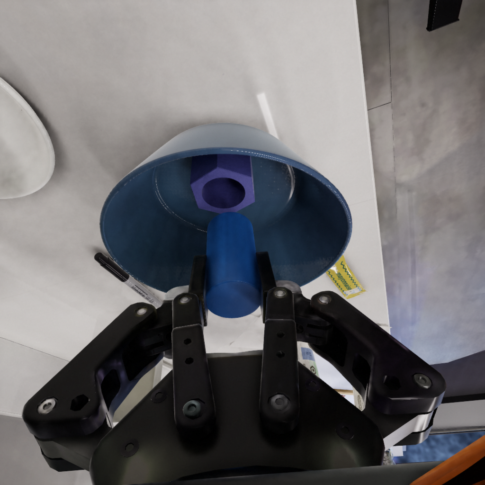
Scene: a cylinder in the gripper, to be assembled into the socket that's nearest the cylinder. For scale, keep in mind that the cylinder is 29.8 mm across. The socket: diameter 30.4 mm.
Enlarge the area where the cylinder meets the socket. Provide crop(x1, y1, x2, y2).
crop(90, 140, 300, 350)
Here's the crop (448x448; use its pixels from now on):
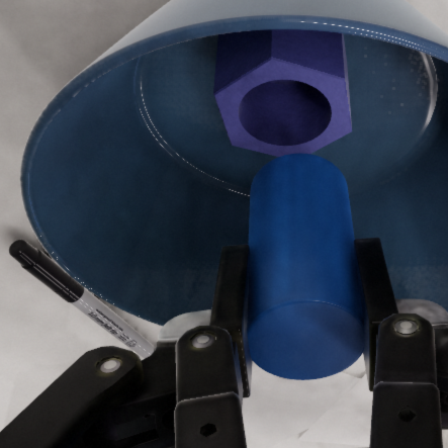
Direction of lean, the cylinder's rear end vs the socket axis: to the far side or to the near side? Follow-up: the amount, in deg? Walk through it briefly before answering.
Leading end at (299,192)
50 mm back along its center line: (305,313)
If it were straight, that would be at (301,340)
The difference has a component of 21.9 px to the near side
At about 1.81 px/mm, that's 21.9 / 1.81 = 12.1 mm
Its rear end leans asin(12.1 / 50) = 14° that way, so its leading end points to the far side
Answer: 14° to the near side
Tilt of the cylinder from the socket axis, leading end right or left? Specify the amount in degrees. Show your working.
Leading end at (299,192)
50 mm back along its center line: (305,313)
If it were straight, that would be at (301,340)
The difference has a component of 3.6 px right
At about 3.87 px/mm, that's 3.6 / 3.87 = 0.9 mm
Its rear end leans asin(0.9 / 50) = 1° that way, so its leading end points left
Answer: 1° left
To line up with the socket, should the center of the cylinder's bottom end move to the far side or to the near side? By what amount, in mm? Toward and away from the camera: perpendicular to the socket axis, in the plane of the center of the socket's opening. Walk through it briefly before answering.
Leading end at (299,192), socket at (285,114)
Gap along the axis ≈ 29.9 mm
Pushed straight in, it lands at (298,121)
Its miss has a component of 7.2 px to the far side
Scale that way ≈ 2.14 px/mm
Offset = 7.2 / 2.14 = 3.4 mm
Answer: 3.4 mm to the near side
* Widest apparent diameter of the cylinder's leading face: 97 px
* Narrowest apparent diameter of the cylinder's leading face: 77 px
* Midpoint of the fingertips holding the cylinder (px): (302,272)
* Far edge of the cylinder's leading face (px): (299,229)
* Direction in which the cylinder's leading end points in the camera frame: [-0.06, -0.64, 0.77]
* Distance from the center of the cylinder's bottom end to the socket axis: 5.5 mm
